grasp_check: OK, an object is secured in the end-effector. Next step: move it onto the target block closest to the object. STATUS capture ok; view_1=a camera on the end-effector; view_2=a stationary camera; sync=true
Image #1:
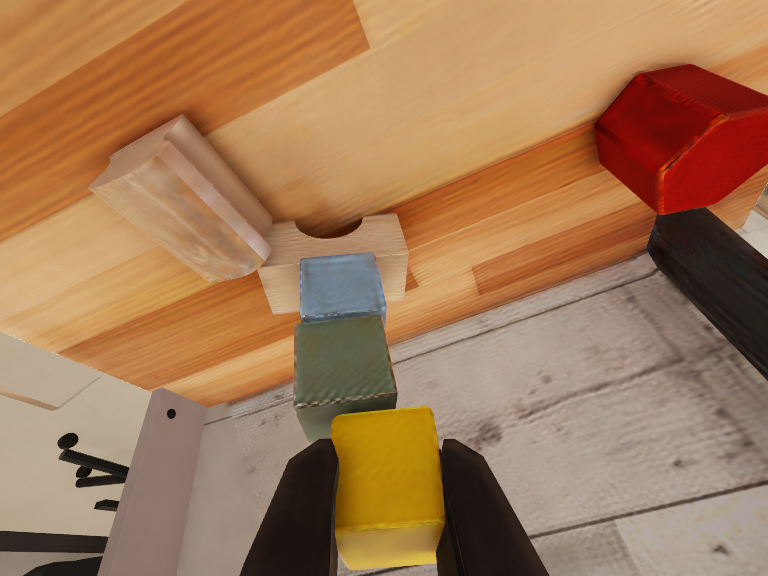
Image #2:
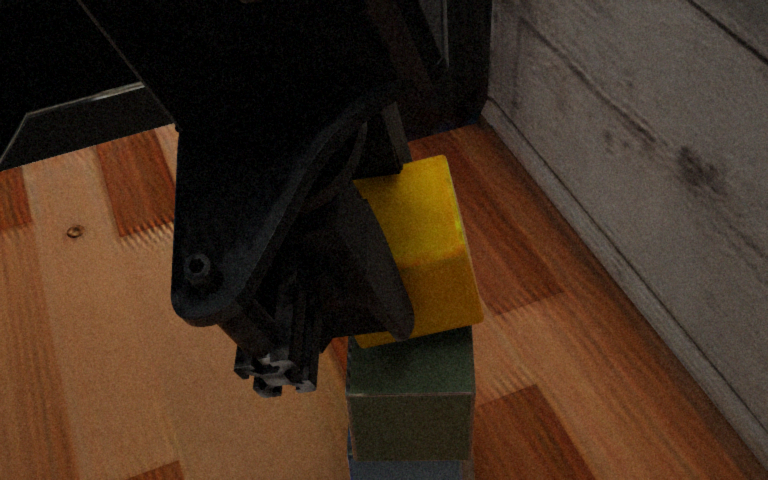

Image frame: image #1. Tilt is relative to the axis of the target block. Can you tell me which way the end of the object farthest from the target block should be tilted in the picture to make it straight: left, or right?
Right

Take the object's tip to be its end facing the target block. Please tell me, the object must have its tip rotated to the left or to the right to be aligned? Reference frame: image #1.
To the left.

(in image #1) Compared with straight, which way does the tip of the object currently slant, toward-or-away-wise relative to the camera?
Away from the camera

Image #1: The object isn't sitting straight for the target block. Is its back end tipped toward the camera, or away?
Toward

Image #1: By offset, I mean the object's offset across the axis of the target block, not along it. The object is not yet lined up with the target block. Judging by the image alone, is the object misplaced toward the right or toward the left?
Toward the right

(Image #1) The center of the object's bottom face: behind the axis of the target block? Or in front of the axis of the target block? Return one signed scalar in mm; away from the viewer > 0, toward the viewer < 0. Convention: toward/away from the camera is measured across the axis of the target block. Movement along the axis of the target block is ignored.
1.7

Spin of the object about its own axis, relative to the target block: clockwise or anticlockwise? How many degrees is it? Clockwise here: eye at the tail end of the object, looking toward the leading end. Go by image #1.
anticlockwise, 7°

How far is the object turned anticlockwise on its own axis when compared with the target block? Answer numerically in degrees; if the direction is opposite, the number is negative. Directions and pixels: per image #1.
7

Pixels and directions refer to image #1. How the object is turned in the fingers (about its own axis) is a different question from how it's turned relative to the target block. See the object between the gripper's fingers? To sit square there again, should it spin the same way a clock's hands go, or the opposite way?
It should spin the same way as a clock's hands, by 8°.

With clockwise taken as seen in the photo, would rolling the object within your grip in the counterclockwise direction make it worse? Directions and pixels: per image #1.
Yes
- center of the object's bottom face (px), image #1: (387, 435)
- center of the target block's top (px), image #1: (349, 420)
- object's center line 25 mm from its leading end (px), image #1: (391, 529)
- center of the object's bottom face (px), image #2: (414, 288)
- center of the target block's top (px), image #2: (410, 341)
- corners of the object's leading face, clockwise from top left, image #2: (349, 254), (464, 227), (486, 325), (361, 352)
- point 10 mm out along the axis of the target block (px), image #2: (409, 314)
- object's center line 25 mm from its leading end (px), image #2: (391, 226)
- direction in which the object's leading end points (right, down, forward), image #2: [0.22, 0.57, 0.79]
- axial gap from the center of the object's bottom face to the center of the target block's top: 5.9 mm
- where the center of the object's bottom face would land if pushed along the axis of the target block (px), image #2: (415, 303)
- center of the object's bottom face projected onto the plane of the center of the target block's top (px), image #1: (384, 417)

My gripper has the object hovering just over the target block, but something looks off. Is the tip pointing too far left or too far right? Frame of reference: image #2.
Too far right.
